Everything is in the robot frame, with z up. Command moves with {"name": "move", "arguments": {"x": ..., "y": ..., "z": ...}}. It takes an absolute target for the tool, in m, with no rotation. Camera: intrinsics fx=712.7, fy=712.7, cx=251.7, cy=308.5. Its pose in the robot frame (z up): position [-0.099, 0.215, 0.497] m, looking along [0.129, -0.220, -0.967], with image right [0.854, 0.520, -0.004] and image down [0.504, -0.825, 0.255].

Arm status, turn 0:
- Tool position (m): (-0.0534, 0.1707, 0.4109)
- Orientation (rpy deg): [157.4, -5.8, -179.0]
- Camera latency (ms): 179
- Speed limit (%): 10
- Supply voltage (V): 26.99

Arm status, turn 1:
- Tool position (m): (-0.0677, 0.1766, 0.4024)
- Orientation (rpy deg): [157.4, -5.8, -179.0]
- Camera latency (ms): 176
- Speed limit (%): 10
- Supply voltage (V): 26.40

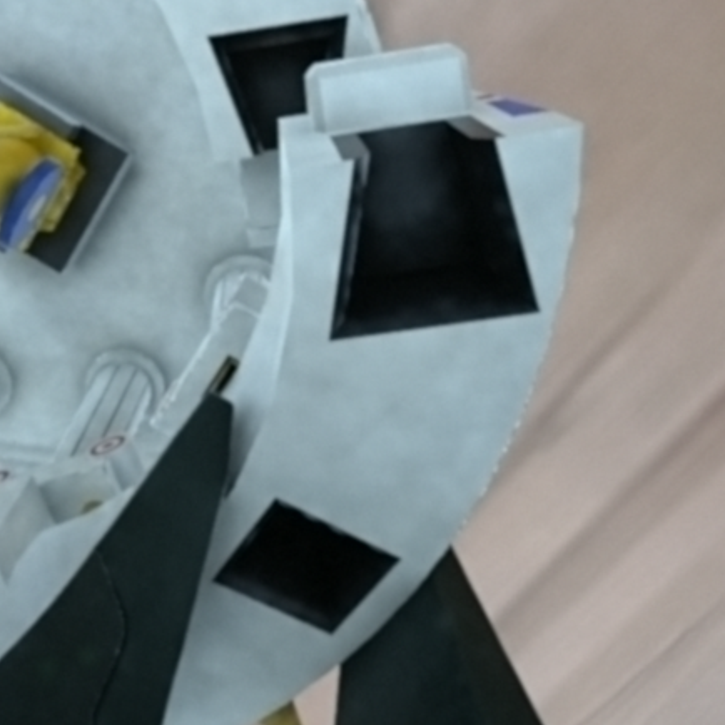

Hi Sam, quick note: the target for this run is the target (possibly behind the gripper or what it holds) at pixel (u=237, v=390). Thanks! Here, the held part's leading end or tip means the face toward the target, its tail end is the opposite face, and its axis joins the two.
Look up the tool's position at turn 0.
(-0.0534, 0.1707, 0.4109)

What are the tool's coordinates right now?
(-0.0677, 0.1766, 0.4024)
